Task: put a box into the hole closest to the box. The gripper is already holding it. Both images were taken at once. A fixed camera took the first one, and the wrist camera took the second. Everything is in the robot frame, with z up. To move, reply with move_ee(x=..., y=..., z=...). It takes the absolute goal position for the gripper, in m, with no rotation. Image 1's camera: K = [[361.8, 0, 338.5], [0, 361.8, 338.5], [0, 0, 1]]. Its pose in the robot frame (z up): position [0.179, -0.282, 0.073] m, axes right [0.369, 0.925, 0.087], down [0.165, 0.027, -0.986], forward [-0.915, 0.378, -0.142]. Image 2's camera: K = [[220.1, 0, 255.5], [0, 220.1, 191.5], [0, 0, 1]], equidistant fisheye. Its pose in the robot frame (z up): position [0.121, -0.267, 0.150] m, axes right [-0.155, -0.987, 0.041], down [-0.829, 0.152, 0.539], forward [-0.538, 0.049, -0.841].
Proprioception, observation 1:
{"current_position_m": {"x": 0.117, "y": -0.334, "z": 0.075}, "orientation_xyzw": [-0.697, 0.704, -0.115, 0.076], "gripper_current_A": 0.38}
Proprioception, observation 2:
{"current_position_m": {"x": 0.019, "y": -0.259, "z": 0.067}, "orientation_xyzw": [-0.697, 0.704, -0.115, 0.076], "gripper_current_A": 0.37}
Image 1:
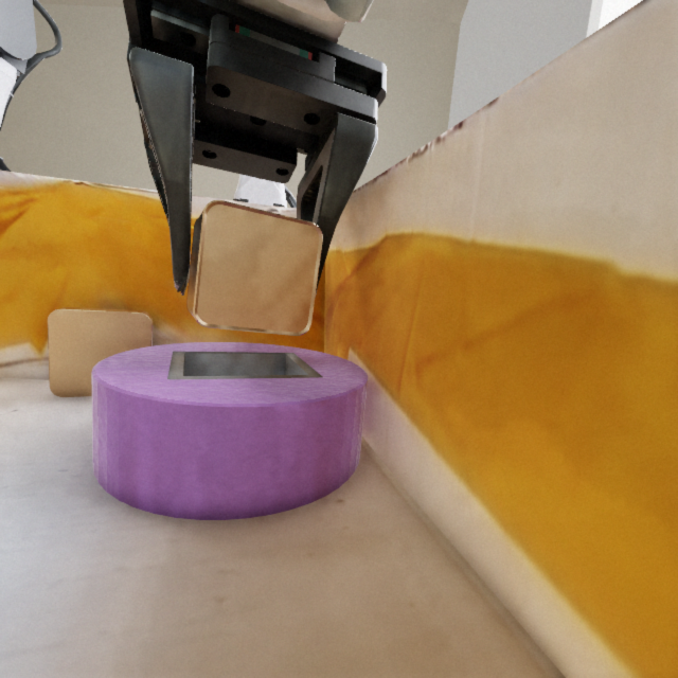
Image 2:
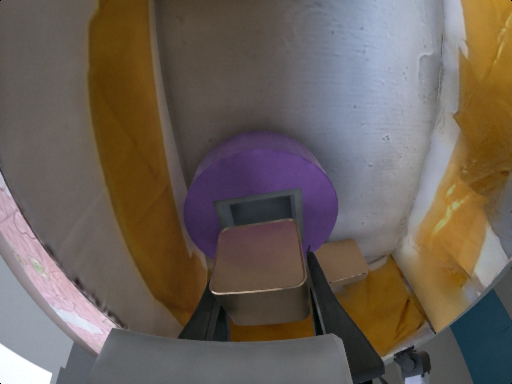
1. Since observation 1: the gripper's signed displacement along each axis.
{"x": -0.098, "y": 0.075, "z": -0.008}
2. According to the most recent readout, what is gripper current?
0.37 A
